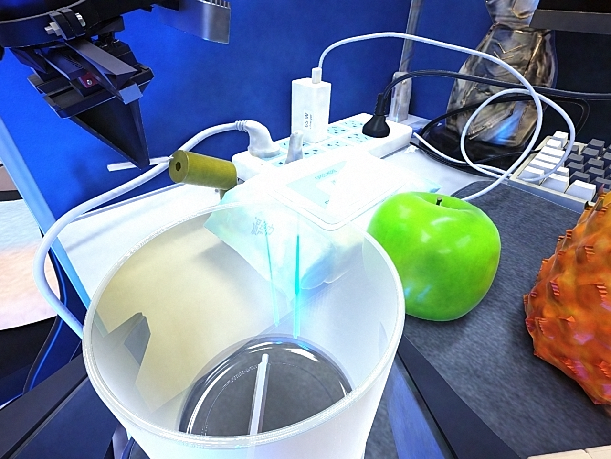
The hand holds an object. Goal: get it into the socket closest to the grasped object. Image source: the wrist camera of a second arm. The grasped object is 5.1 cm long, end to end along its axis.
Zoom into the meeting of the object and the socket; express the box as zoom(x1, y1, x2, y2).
zoom(120, 110, 220, 210)
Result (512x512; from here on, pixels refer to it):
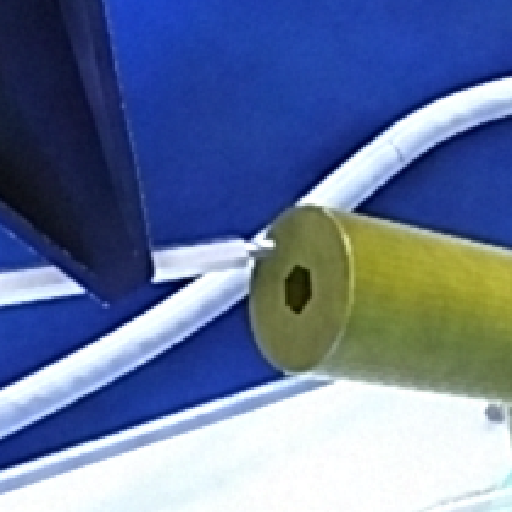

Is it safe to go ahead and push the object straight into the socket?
Not yet. Tilt the object's back end 20 degrees toward the top of the picture and 13 degrees to the near side, pivoting on its leading end. Shift the object 6.1 mm toward the bottom of the picture and 4.5 mm to the near side. Then guide it straight in.
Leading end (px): (272, 246)
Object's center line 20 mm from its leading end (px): (150, 264)
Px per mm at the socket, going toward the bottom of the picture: 5.9
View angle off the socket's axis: 56 degrees
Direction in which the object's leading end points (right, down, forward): [0.75, -0.28, 0.60]
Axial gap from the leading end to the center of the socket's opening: 2.8 mm
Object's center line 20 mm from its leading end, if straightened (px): (160, 223)
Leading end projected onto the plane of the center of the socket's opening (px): (287, 249)
